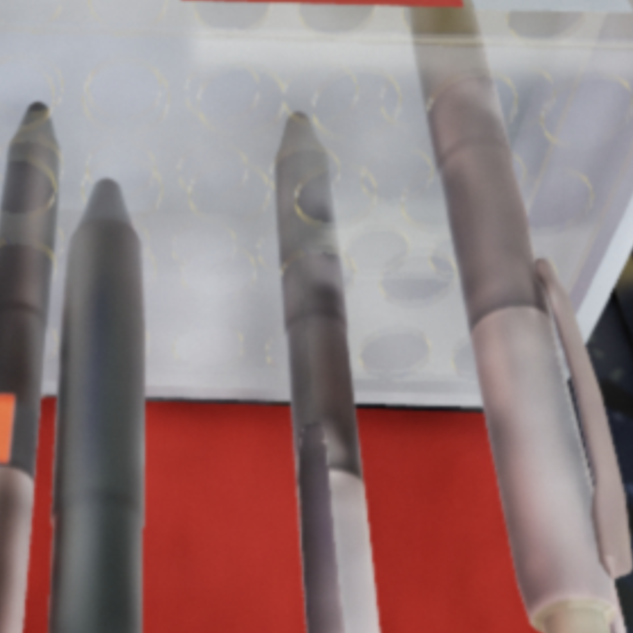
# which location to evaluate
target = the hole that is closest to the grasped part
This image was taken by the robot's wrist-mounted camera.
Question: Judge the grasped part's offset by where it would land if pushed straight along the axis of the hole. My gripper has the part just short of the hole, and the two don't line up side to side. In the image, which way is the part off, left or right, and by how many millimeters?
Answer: Left, 3 mm
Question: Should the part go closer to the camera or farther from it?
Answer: Closer
